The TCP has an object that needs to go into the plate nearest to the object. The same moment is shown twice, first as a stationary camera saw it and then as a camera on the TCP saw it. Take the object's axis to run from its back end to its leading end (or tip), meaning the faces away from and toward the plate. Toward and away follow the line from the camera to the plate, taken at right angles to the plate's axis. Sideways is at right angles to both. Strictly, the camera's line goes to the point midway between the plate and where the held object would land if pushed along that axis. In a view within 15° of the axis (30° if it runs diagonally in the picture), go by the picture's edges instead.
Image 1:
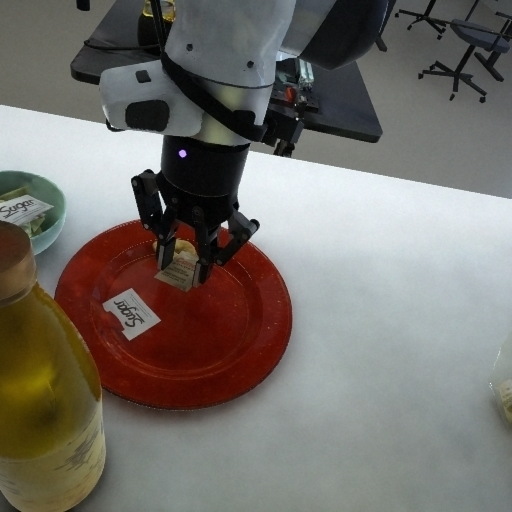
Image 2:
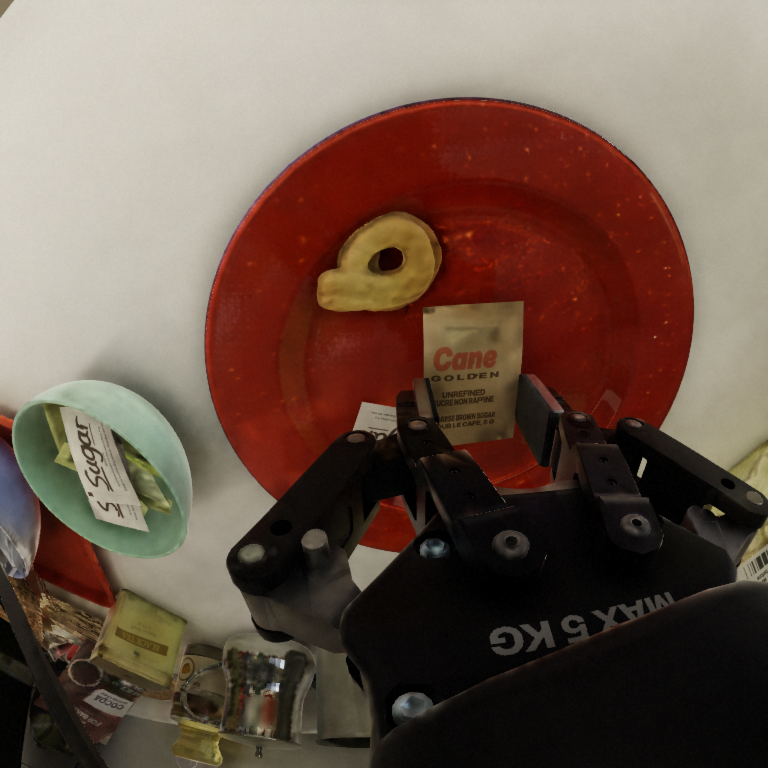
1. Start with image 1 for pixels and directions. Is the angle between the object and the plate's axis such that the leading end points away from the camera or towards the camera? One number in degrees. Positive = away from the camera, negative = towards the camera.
-8
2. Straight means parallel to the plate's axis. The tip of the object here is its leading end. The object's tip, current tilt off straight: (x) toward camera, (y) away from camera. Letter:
x
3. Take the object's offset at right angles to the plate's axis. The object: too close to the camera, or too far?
Too far
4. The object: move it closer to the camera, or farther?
Closer
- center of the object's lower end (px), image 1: (185, 270)
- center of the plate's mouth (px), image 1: (180, 296)
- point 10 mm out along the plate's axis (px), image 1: (181, 290)
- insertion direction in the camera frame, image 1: [-0.23, 0.66, 0.71]
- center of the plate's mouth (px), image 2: (478, 393)
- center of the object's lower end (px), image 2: (472, 377)
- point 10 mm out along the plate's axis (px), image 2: (483, 404)
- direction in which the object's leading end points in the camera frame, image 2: [0.03, -0.39, 0.92]
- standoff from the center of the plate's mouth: 20 mm
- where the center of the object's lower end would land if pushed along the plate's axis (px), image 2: (462, 355)
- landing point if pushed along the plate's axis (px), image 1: (183, 281)
